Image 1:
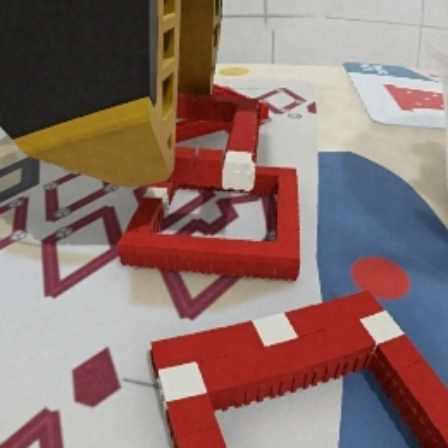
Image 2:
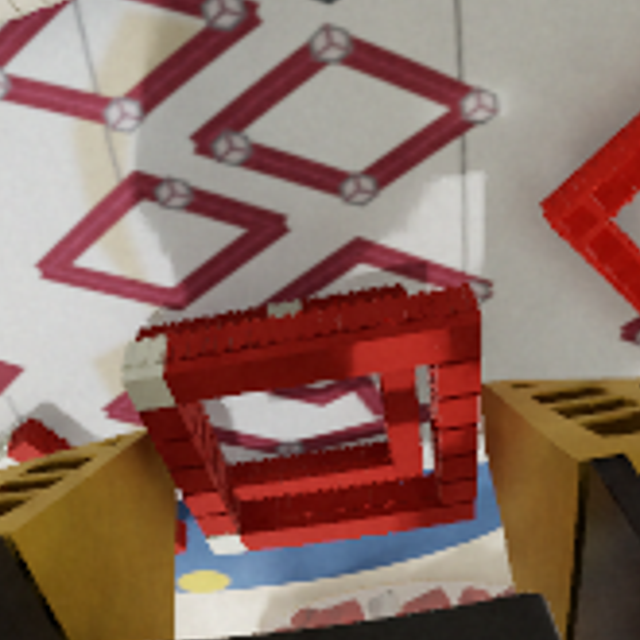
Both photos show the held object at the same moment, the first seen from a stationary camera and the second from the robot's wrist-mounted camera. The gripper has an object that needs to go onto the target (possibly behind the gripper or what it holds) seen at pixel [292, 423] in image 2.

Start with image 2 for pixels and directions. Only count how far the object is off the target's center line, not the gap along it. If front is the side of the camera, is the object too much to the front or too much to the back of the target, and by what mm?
Too much to the front, 17.8 mm.
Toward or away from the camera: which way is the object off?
Toward the camera
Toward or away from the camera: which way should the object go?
Away from the camera
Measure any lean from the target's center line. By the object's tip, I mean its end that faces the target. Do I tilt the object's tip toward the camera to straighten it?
No.
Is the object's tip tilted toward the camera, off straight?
Yes.
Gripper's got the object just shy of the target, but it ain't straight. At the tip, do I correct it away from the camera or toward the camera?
Away
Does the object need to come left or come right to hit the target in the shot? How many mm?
Left, 5.8 mm
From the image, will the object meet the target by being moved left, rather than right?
Yes
